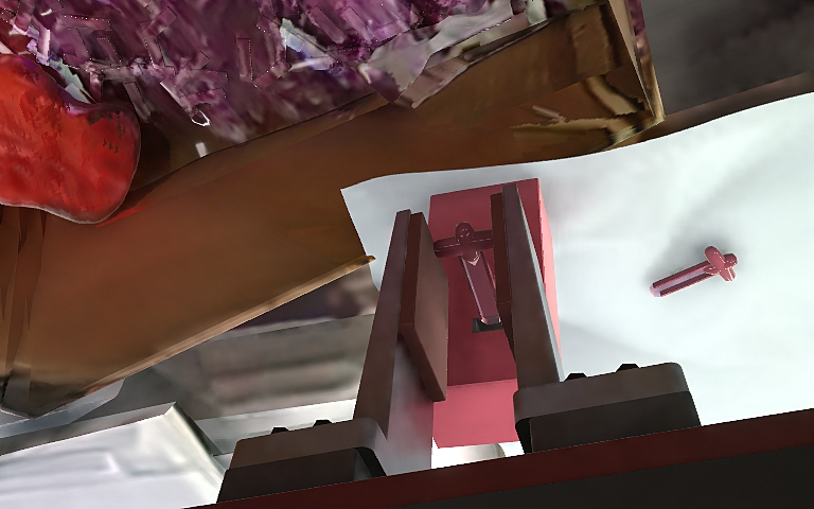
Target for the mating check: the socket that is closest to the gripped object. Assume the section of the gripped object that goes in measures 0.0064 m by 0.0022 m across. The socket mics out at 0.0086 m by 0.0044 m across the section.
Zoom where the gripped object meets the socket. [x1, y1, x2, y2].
[440, 230, 580, 370]
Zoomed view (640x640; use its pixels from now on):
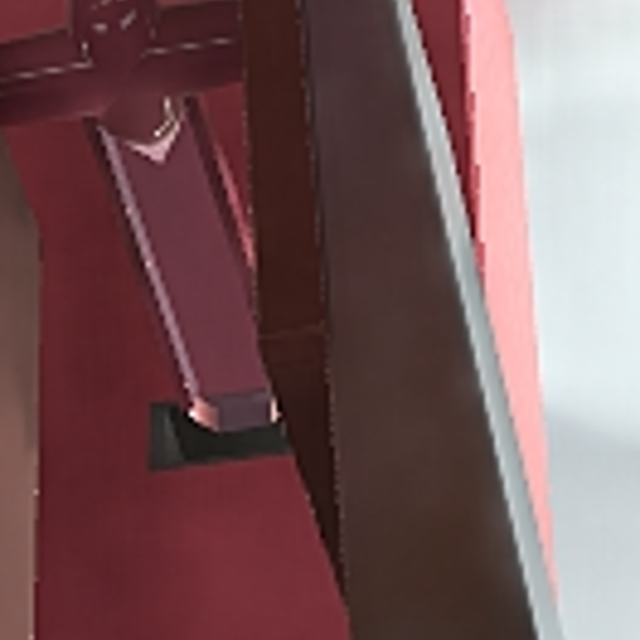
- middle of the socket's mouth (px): (236, 426)
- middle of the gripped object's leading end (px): (245, 417)
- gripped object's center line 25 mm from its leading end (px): (130, 67)
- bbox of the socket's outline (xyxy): [163, 388, 309, 463]
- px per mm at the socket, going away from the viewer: 12.7
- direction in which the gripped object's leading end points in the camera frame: [0.31, 0.80, 0.52]
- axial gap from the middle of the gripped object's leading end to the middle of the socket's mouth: 2.5 mm
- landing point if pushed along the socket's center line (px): (254, 444)

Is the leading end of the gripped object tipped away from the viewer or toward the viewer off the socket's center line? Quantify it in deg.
toward, 9°

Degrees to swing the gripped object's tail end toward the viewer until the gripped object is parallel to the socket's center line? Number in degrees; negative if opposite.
9

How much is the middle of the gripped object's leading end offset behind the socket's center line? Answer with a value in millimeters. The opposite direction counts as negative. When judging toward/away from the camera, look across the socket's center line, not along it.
-1.8
